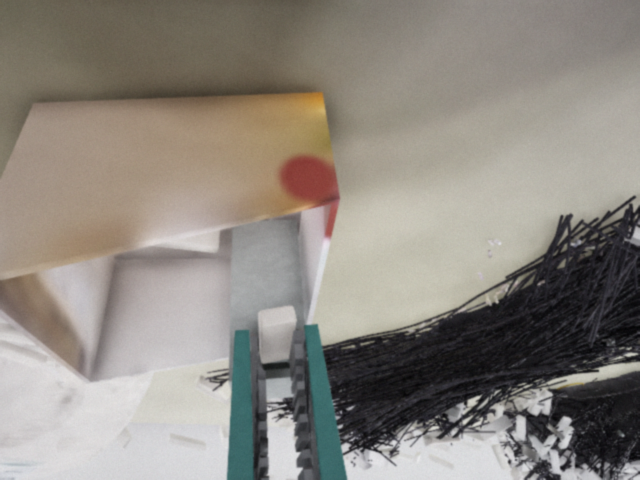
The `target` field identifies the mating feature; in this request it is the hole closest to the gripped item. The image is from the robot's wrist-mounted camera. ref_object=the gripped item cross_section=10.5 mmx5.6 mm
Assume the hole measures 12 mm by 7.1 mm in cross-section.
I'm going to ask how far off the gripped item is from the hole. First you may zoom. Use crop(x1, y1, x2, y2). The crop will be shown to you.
crop(230, 300, 330, 400)
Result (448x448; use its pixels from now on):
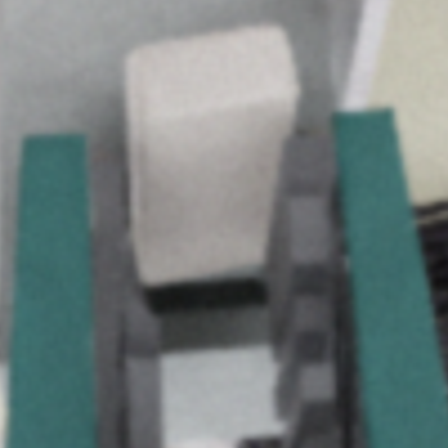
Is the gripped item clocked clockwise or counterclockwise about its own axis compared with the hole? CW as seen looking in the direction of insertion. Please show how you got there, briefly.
Across its leading end, its midline runs from (135, 256) to (267, 228)
Matched to the hole, that would run from (134, 246) to (269, 238)
So it's rolled about 9° counterclockwise
So: counterclockwise
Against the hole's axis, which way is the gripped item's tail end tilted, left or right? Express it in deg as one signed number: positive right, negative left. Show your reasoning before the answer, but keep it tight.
Leading end at (202, 242)
30 mm back along its center line: (212, 84)
If it were straight, that would be at (204, 89)
The difference has a component of 8.0 px right
At about 15.46 px/mm, that's 8.0 / 15.46 = 0.5 mm
Its tail end leans asin(0.5 / 30) = 1° that way, so its leading end points left
So: 1
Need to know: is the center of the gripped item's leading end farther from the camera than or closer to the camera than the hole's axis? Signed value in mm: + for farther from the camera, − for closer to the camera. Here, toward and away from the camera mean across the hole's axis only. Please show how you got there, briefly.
Leading end at (202, 242), hole at (200, 265)
Gap along the axis ≈ 0.7 mm
Pushed straight in, it lands at (202, 245)
Its miss has a component of 19.8 px farther from the camera
Scale that way ≈ 12.59 px/mm
Offset = 19.8 / 12.59 = 1.6 mm
So: 1.6
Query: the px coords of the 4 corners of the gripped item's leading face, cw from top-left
(129, 221), (260, 195), (275, 262), (141, 291)
